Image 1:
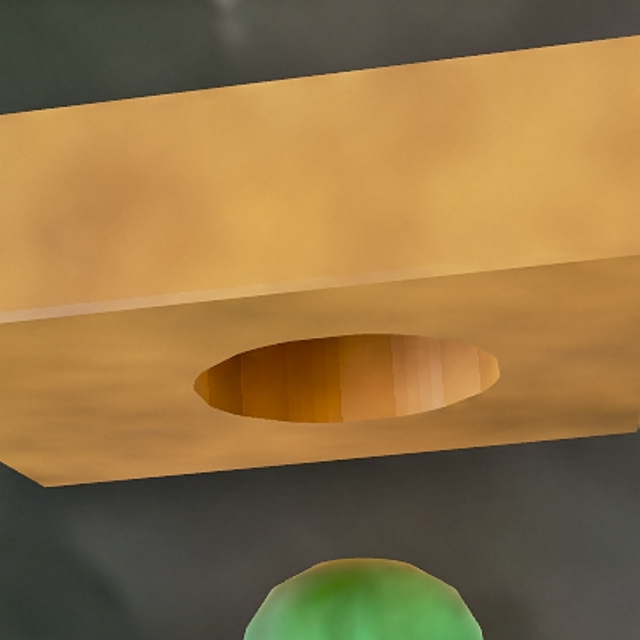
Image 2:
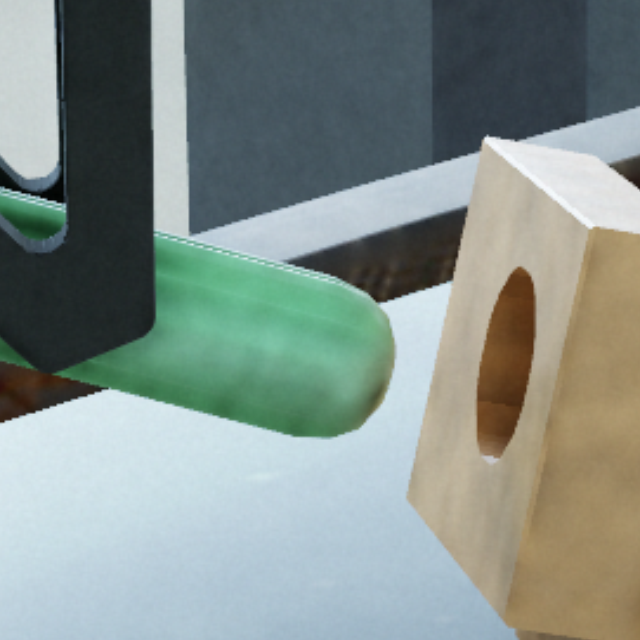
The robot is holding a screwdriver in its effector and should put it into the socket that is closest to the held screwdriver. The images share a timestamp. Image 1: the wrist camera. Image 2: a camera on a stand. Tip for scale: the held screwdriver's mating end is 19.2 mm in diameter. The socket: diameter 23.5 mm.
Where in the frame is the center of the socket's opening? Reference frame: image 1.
[348, 382]
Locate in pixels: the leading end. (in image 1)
[363, 565]
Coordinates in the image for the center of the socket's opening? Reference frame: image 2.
[505, 365]
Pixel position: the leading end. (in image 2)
[388, 376]
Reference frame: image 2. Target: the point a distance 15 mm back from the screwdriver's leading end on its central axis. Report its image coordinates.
[268, 344]
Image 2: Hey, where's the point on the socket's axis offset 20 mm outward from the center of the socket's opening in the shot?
[344, 337]
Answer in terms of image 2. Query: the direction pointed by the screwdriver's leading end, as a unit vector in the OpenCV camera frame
[0.95, 0.25, 0.19]
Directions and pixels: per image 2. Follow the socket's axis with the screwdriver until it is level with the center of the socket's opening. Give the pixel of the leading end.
[498, 394]
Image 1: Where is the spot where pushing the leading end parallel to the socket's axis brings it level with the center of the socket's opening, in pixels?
[353, 395]
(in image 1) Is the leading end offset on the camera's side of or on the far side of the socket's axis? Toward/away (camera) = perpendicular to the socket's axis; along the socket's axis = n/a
far side
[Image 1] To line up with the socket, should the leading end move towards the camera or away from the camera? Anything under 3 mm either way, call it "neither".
towards
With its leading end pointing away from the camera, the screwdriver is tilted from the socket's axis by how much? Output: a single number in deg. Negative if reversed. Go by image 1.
4
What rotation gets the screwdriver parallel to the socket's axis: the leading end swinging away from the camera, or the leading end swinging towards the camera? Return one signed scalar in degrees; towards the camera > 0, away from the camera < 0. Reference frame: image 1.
4
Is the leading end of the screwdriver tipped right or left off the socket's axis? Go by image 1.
right
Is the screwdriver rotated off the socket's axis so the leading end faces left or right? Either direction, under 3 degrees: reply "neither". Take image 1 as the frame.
right
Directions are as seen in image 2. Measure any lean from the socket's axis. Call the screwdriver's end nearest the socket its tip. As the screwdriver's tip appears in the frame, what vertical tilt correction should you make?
Tip tilted up
